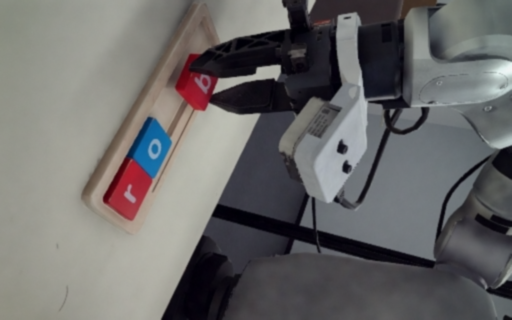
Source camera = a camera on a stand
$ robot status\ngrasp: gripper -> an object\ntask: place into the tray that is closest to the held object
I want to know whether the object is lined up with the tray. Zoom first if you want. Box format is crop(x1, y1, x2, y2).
crop(40, 0, 300, 260)
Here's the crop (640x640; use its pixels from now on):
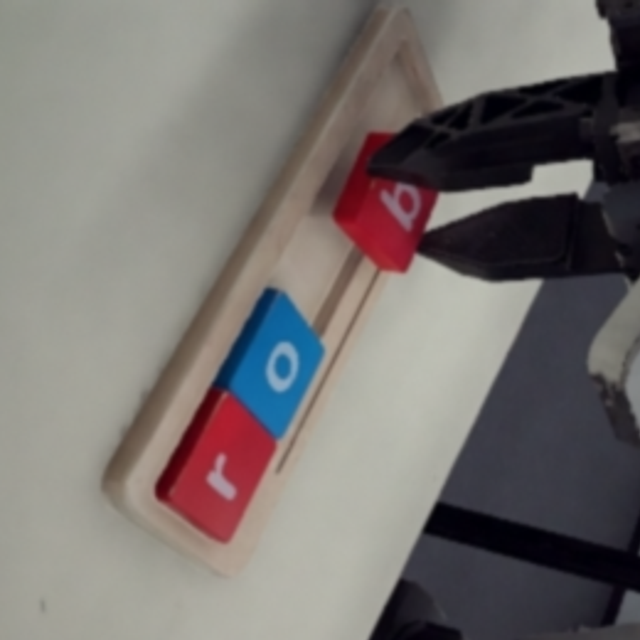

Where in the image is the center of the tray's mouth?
(361, 188)

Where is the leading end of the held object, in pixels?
(376, 202)

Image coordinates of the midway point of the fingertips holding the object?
(392, 207)

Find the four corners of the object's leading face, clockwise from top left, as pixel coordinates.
(369, 127), (417, 189), (382, 273), (329, 217)

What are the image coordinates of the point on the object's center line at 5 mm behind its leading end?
(389, 204)

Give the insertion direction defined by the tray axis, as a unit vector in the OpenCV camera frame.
[-0.92, -0.20, 0.33]

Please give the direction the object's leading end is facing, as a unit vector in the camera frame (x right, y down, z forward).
[-0.88, -0.17, 0.44]

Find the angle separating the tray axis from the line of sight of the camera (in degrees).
59

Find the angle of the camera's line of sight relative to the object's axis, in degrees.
53

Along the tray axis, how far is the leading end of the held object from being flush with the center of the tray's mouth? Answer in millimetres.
4.4 mm

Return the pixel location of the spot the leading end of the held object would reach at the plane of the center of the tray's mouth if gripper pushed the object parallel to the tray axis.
(363, 200)

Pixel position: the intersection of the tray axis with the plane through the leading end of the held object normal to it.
(374, 190)

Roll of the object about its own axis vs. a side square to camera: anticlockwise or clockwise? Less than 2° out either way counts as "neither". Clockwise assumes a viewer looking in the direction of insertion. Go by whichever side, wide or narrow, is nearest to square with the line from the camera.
Clockwise

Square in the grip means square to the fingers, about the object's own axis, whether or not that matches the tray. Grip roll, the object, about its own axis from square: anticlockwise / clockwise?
Anticlockwise

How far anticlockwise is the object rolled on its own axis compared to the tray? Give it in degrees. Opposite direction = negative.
8

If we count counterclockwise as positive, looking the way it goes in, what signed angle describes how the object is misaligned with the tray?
8°

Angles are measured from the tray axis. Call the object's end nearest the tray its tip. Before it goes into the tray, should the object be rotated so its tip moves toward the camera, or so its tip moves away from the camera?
It should be rotated so its tip moves toward the camera.

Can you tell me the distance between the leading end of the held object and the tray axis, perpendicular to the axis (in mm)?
4.2
